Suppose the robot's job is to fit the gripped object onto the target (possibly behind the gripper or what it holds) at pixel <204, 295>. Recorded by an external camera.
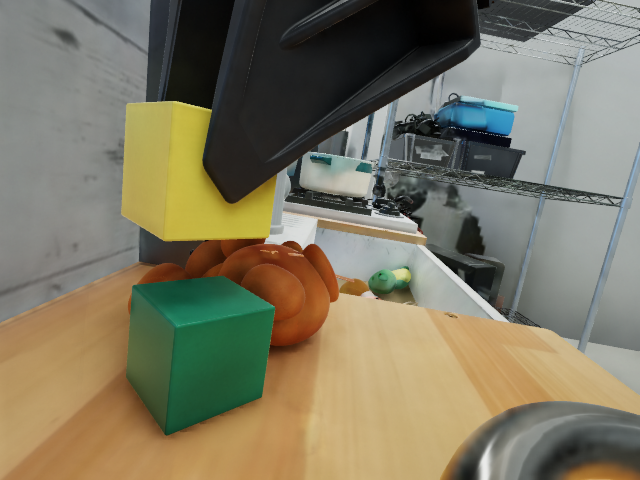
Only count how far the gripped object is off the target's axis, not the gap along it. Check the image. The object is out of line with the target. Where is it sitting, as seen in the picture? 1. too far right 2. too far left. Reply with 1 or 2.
2
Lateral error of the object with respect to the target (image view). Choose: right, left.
Left
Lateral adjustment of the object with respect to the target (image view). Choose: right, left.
Right
